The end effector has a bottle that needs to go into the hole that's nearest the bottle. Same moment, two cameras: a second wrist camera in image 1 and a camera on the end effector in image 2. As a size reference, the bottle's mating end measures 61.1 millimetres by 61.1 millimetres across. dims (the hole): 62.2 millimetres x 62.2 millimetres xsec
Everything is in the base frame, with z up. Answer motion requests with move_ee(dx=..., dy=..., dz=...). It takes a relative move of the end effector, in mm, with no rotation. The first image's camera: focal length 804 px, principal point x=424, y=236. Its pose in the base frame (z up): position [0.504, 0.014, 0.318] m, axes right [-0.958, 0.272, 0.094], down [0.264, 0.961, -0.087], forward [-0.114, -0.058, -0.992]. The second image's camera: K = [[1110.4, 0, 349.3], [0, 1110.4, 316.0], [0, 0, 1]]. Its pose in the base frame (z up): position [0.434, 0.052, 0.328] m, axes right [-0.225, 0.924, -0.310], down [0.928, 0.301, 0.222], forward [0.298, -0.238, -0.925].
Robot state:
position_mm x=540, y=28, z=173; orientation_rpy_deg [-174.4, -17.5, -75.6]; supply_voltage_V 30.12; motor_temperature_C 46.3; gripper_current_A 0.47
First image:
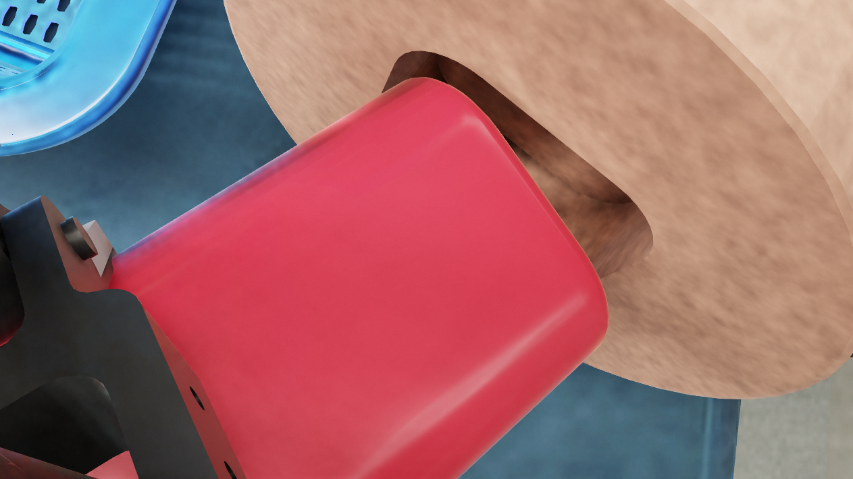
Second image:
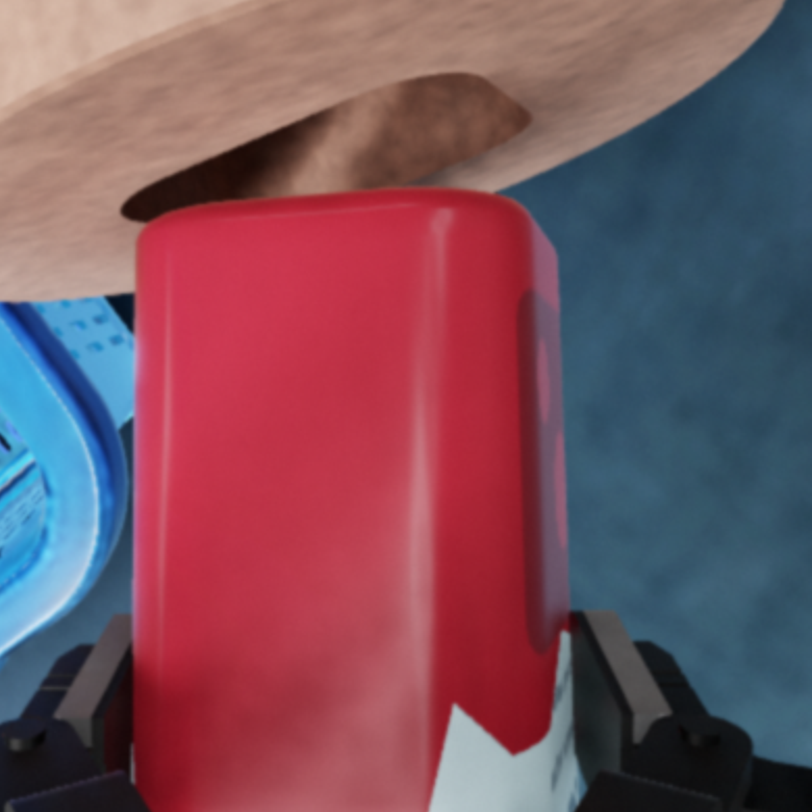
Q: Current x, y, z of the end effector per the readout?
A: x=540, y=28, z=173
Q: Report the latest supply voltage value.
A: 30.12 V
